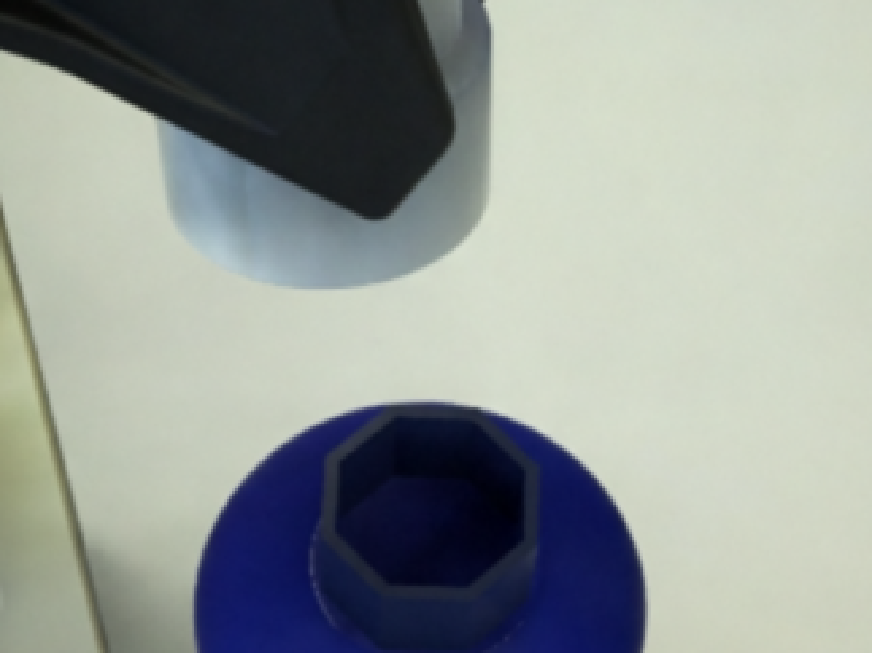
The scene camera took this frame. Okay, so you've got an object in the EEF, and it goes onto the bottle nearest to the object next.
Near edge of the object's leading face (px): [320, 294]

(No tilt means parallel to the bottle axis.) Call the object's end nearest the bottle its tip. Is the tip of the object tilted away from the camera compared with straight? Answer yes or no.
no
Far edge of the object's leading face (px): [337, 88]

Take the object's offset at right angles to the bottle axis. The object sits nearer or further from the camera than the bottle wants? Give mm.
Further, 12.7 mm.

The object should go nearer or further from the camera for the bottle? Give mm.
Nearer, 12.7 mm.
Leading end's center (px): [329, 185]
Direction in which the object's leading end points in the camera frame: [-0.06, 0.70, 0.71]

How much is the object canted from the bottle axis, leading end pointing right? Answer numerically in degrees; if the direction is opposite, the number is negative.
2.9

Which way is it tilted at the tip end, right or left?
right
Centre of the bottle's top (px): [430, 500]
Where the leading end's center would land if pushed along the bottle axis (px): [331, 389]
